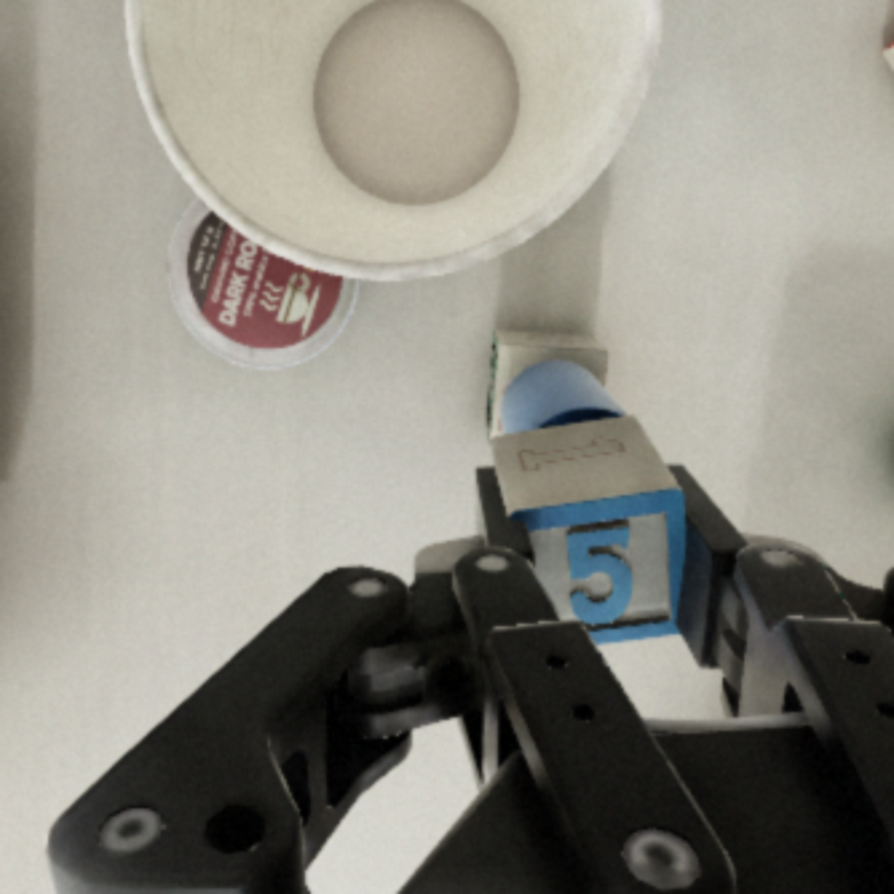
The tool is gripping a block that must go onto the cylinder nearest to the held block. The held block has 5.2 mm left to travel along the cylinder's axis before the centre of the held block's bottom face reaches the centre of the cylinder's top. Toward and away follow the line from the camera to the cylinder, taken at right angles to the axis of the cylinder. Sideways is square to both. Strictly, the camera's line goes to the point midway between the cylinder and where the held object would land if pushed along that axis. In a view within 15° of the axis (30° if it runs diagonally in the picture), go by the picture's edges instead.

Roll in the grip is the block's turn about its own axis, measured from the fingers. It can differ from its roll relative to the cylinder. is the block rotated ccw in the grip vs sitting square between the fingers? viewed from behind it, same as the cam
yes
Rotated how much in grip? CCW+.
+8°
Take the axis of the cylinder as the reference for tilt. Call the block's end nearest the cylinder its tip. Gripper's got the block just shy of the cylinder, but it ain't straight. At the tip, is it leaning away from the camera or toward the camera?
Toward
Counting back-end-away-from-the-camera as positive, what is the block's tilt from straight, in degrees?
11 degrees
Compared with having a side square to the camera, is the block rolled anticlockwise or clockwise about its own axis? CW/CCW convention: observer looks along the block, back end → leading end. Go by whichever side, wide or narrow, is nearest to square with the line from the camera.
Clockwise
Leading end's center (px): (569, 490)
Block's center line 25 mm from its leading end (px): (594, 558)
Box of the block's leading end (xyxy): [489, 414, 645, 561]
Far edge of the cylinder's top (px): (615, 536)
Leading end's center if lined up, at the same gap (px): (591, 483)
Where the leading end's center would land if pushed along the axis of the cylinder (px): (565, 483)
